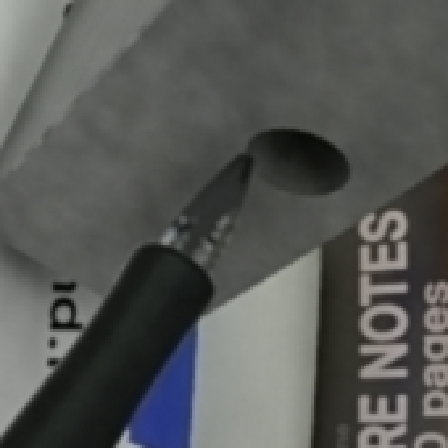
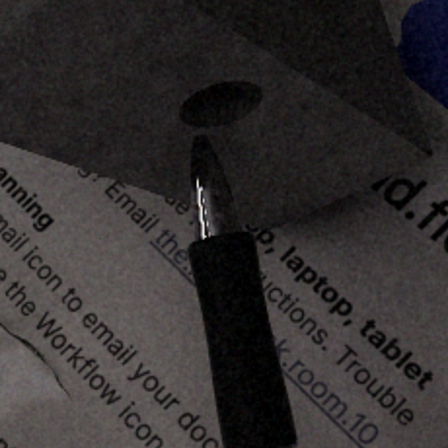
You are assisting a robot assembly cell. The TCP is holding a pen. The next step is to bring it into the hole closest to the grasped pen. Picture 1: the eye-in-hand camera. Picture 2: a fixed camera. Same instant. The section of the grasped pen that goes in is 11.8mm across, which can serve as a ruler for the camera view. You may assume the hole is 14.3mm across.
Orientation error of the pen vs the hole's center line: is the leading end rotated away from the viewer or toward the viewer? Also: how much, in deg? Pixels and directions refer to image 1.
6° toward
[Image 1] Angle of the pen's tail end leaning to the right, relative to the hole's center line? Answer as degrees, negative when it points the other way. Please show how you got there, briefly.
Leading end at (247, 159)
30 mm back along its center line: (126, 346)
If it were straight, that would be at (175, 358)
The difference has a component of 52.0 px to the left
At about 8.41 px/mm, that's 52.0 / 8.41 = 6.2 mm
Its tail end leans asin(6.2 / 30) = 12° that way, so its leading end points to the right
=> -12
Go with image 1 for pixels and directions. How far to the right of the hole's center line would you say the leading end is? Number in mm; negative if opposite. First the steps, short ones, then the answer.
Leading end at (247, 159), hole at (297, 163)
Gap along the axis ≈ 2.3 mm
Pushed straight in, it lands at (251, 145)
Its miss has a component of 49.3 px to the left
Scale that way ≈ 7.55 px/mm
Offset = 49.3 / 7.55 = 6.5 mm
=> -6.5
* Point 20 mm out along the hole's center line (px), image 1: (257, 291)
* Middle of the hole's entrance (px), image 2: (220, 105)
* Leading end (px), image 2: (199, 136)
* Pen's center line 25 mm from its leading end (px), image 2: (227, 279)
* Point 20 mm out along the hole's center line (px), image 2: (249, 213)
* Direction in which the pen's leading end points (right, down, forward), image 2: [-0.18, -0.98, 0.11]
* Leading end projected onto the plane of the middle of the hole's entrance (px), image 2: (196, 125)
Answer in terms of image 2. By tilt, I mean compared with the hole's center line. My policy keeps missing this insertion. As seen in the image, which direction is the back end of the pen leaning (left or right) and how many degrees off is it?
Left, 3 degrees
